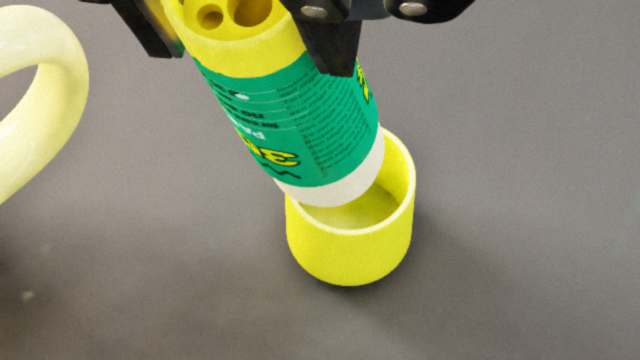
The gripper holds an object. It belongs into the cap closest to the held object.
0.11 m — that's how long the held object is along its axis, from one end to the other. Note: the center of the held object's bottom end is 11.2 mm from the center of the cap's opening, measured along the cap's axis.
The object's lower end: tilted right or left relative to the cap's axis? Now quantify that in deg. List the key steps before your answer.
Lower end at (329, 156)
50 mm back along its center line: (290, 82)
If it were straight, that would be at (329, 43)
The difference has a component of 38.8 px left
At about 4.75 px/mm, that's 38.8 / 4.75 = 8.2 mm
Its tail end leans asin(8.2 / 50) = 9° that way, so its lower end points right
Answer: right, 9 deg
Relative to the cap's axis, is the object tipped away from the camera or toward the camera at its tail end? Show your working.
Lower end at (329, 156)
50 mm back along its center line: (290, 82)
If it were straight, that would be at (329, 43)
The difference has a component of 36.2 px toward the camera
At about 4.09 px/mm, that's 36.2 / 4.09 = 8.9 mm
Its tail end leans asin(8.9 / 50) = 10° that way, so its lower end points away from the camera
Answer: toward
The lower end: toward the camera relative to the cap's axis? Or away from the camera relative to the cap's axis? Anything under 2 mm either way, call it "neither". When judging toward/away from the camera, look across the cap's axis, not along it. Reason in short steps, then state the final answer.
Lower end at (329, 156), cap at (349, 176)
Gap along the axis ≈ 11.2 mm
Pushed straight in, it lands at (329, 179)
Its miss has a component of 2.9 px toward the camera
Scale that way ≈ 3.8 px/mm
Offset = 2.9 / 3.8 = 0.8 mm
Answer: neither
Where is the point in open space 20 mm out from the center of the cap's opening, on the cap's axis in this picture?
(350, 135)
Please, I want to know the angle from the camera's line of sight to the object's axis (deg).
21 deg
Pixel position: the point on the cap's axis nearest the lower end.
(350, 153)
